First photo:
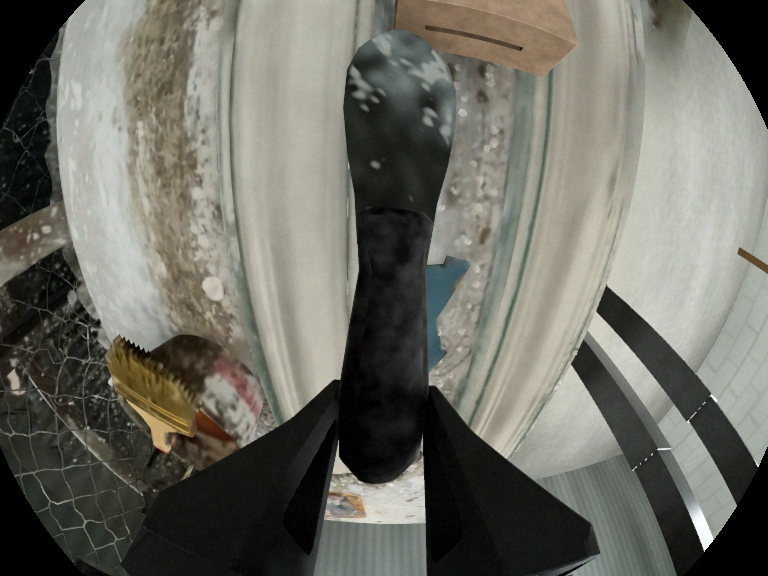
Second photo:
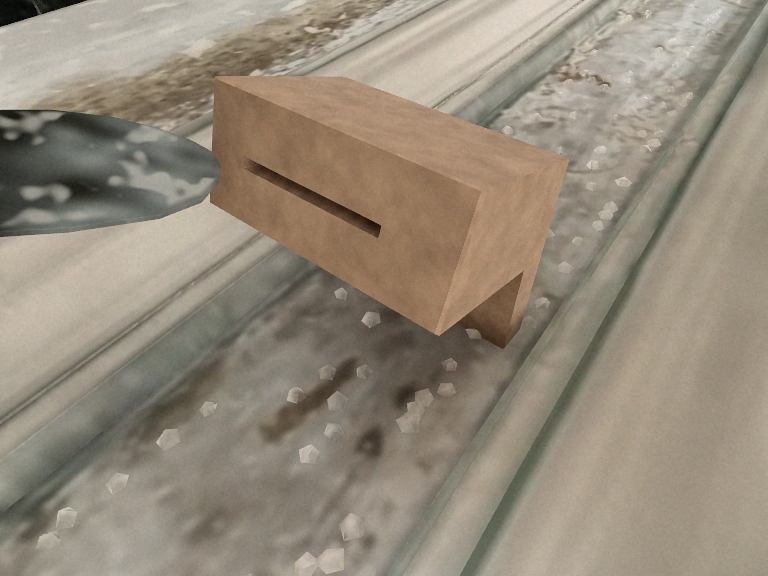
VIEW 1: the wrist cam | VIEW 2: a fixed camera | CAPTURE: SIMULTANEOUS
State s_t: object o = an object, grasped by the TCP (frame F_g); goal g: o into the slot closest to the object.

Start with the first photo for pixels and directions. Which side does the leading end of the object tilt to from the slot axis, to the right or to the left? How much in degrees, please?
0°
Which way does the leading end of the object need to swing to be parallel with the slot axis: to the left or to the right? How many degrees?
0°
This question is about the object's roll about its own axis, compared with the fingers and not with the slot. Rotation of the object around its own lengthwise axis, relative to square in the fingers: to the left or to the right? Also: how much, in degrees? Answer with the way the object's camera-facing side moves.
Right, 15°
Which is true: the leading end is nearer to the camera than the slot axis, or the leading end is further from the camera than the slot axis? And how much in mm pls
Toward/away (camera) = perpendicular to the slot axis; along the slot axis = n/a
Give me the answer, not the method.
Nearer, 6.1 mm
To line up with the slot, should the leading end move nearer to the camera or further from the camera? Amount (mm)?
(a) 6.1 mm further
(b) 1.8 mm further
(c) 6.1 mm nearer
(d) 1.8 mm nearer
a
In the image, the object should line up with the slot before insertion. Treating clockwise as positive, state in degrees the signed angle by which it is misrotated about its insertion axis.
+11°
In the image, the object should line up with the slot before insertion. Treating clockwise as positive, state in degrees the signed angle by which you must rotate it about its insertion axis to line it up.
-11°
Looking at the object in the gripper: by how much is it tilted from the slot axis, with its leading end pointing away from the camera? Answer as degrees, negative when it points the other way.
+3
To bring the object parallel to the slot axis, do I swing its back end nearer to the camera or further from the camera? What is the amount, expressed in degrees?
Further, 3°
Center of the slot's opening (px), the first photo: (475, 36)
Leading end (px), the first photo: (406, 30)
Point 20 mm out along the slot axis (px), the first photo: (478, 70)
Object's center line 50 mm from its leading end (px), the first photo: (400, 127)
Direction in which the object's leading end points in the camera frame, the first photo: [0.07, -0.99, -0.09]
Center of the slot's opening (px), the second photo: (306, 194)
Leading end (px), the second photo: (212, 153)
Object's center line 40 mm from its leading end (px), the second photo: (39, 164)
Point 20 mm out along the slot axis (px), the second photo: (238, 211)
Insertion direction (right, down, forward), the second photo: [0.58, -0.31, 0.75]
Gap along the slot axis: 3.4 mm
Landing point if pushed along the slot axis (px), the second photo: (223, 152)
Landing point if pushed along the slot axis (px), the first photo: (406, 25)
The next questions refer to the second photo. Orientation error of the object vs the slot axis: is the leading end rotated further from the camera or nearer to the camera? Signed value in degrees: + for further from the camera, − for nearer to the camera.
+1
